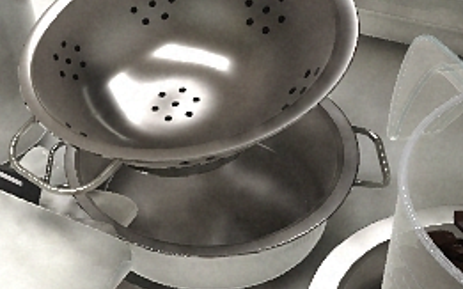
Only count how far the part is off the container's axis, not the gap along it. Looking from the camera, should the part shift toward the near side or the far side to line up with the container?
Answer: Near side
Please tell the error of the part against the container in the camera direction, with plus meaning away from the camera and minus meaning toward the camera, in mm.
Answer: +3.3 mm
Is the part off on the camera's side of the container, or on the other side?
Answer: the other side
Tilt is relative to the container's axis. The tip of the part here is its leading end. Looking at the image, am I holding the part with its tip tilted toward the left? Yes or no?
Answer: No
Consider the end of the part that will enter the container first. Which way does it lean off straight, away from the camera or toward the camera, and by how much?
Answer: Away from the camera, 5°
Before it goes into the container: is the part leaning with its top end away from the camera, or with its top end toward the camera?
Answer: toward
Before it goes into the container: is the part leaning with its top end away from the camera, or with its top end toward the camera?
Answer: toward
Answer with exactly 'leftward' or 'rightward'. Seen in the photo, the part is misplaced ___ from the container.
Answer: leftward
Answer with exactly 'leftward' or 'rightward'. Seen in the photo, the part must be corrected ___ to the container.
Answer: rightward
